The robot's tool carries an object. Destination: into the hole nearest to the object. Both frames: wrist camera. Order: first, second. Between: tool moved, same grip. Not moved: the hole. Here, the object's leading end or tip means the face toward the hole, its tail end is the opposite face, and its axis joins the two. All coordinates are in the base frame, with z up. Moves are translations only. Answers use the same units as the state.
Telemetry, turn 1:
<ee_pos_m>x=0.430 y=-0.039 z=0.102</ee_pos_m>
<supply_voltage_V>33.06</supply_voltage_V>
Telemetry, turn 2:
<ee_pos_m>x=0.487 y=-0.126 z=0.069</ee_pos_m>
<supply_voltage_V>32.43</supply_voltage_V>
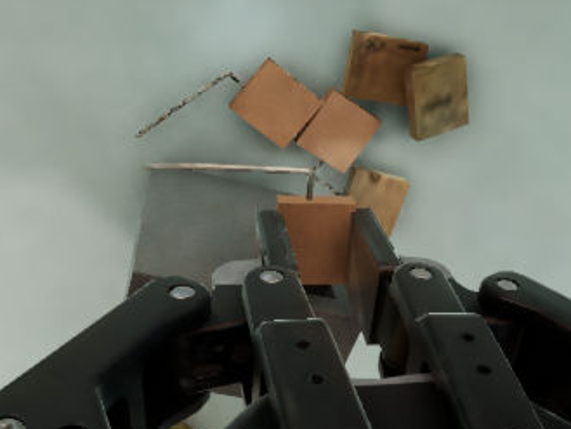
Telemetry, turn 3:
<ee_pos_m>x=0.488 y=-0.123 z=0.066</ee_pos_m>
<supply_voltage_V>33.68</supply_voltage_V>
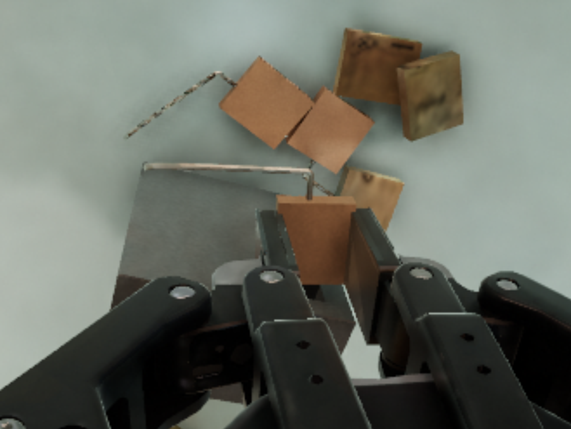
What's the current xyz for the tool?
x=0.488 y=-0.123 z=0.066

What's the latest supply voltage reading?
33.68 V
